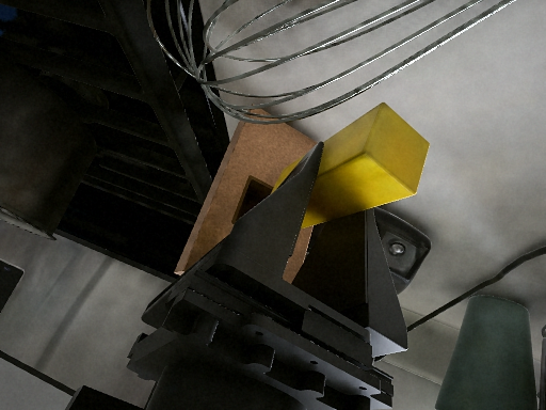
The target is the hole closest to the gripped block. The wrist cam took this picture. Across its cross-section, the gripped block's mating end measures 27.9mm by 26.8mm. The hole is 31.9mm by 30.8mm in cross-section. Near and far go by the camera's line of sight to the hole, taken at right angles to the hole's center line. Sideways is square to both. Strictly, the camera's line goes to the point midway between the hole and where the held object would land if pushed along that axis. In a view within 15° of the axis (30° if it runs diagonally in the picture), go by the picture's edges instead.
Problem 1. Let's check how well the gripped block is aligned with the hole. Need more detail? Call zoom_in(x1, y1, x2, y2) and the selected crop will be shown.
zoom_in(160, 30, 460, 330)
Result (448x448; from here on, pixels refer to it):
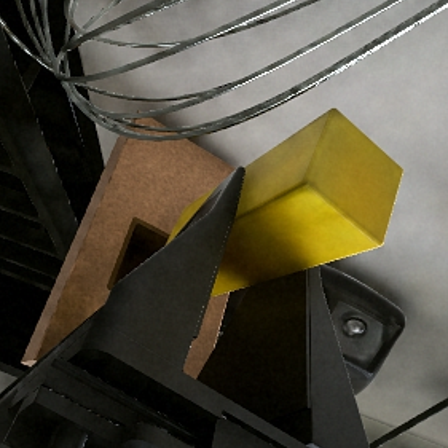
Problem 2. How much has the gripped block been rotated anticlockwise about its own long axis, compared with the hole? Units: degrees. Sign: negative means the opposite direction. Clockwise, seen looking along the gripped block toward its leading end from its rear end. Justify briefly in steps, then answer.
Across its leading end, its midline runs from [170, 232] to [224, 270]
Matched to the hole, that would run from [168, 236] to [225, 266]
So it's rolled about 8° clockwise
=> -8
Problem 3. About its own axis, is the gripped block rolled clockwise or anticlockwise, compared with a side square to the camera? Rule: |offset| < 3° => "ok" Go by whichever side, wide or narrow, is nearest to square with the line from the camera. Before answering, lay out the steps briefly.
Across its leading end, its midline runs from [170, 232] to [224, 270]
Square to the camera, that would run from [183, 220] to [212, 283]
So it's rolled about 34° anticlockwise
=> Anticlockwise
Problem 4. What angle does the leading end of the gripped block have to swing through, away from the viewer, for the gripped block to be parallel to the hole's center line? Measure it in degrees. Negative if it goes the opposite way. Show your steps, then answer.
Leading end at [198, 252]
50 mm back along its center line: [278, 214]
If it were straight, that would be at [276, 212]
The difference has a component of 0.7 px away from the viewer
At about 2.4 px/mm, that's 0.7 / 2.4 = 0.3 mm
Its rear end leans asin(0.3 / 50) = 0° that way
=> 0
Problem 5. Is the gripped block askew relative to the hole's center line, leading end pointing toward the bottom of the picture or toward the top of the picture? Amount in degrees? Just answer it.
Up, 1°
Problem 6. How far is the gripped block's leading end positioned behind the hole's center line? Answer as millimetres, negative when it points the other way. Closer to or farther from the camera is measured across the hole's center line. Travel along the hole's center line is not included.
+9.4
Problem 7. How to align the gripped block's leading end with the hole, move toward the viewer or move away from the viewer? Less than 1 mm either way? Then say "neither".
Toward
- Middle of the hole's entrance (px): [157, 268]
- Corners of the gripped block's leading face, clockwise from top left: [184, 207], [235, 244], [212, 298], [156, 260]
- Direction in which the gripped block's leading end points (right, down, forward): [-0.45, 0.22, 0.87]
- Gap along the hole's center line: 20.3 mm
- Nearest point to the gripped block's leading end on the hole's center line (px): [178, 257]
